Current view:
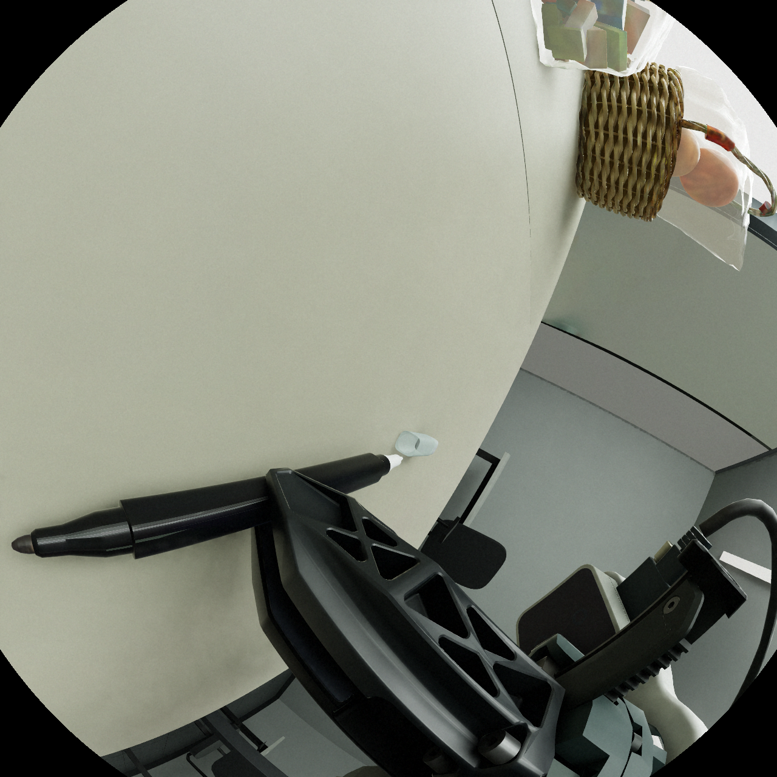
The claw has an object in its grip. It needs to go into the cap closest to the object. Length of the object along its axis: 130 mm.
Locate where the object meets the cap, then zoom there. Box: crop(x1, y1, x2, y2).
crop(340, 410, 440, 510)
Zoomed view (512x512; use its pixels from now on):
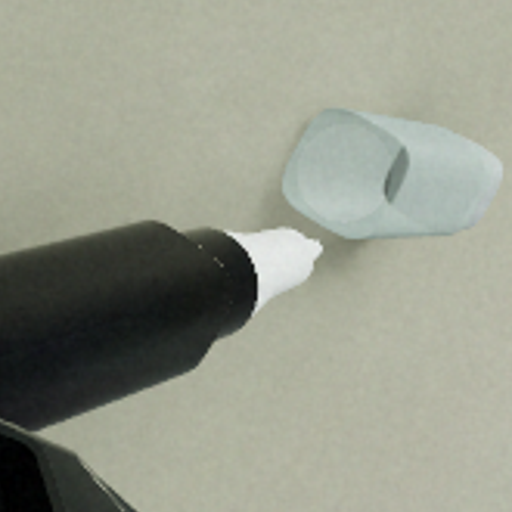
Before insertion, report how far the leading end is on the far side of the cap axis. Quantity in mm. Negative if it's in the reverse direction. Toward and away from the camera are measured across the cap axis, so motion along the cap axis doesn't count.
-1.7
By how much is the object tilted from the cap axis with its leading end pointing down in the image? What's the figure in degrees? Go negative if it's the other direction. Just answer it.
-8.3
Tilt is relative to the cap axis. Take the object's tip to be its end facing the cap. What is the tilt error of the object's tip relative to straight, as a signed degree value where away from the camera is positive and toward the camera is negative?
-5.1°
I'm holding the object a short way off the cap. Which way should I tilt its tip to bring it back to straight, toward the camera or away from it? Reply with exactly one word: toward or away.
away
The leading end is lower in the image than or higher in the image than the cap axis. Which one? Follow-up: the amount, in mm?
6.4 mm lower
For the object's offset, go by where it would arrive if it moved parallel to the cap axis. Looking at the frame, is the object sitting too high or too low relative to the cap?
Too low
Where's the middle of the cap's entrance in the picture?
(344, 172)
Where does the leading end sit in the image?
(317, 247)
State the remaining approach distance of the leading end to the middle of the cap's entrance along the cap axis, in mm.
10.2 mm
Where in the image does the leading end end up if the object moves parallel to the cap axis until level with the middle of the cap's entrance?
(360, 245)
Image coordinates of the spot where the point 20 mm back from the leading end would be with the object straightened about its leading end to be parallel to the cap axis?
(211, 250)
